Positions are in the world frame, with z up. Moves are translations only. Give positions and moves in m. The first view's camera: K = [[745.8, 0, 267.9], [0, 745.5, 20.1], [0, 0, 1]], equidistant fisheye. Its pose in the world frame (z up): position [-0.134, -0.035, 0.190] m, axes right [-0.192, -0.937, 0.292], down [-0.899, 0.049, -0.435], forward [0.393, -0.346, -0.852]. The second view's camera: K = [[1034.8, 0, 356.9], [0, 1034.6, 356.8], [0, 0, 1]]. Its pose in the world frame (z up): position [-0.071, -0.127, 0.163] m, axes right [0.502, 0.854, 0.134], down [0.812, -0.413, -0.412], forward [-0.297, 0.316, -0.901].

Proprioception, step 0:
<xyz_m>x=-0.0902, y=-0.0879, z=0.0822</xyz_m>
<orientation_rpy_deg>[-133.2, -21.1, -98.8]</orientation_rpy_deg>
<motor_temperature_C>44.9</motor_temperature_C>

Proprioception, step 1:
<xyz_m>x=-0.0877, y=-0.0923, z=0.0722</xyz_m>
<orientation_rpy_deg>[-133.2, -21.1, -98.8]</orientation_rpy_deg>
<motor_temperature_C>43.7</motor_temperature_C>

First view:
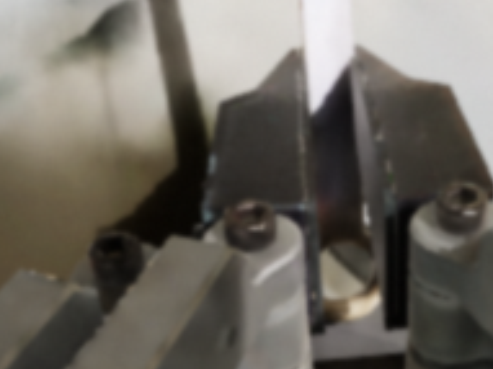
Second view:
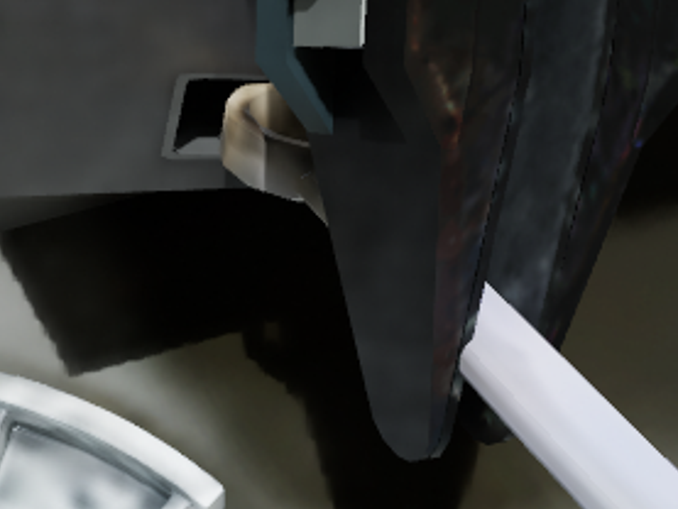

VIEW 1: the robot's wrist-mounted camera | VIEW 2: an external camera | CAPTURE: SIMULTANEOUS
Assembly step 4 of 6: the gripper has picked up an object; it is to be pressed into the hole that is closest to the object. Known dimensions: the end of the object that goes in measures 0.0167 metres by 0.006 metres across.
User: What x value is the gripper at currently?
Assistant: -0.0877 m
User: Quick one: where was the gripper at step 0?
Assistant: x=-0.0902, y=-0.0879, z=0.0822
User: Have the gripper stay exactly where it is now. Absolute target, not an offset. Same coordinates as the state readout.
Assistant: x=-0.0877, y=-0.0923, z=0.0722
